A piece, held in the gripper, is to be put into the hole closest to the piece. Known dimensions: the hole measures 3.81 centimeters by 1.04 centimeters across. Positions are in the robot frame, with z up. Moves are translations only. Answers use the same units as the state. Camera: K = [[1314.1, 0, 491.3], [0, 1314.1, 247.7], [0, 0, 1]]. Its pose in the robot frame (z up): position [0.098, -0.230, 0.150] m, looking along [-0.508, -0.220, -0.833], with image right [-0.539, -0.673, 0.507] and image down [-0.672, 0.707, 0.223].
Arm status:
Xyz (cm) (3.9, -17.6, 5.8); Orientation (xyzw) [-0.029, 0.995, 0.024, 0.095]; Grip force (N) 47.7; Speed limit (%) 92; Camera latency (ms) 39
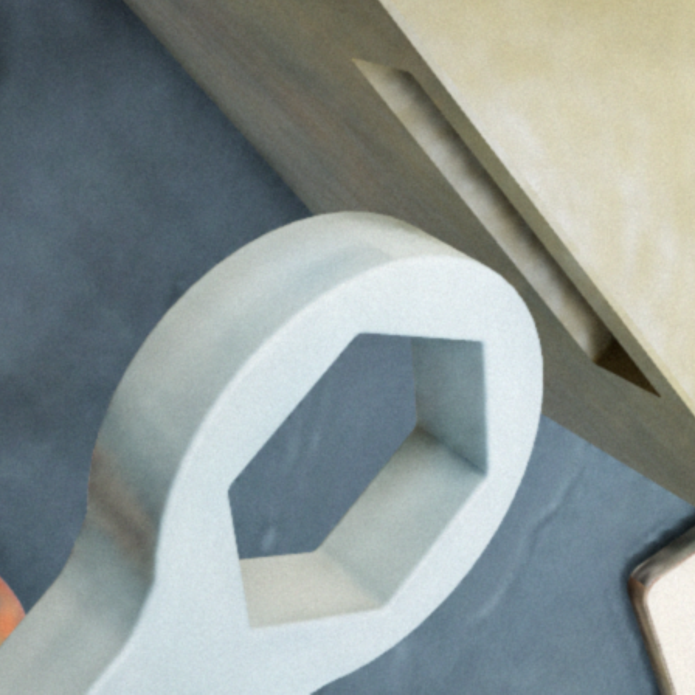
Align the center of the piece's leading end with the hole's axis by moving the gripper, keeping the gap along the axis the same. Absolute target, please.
(3.9, -17.6, 5.8)
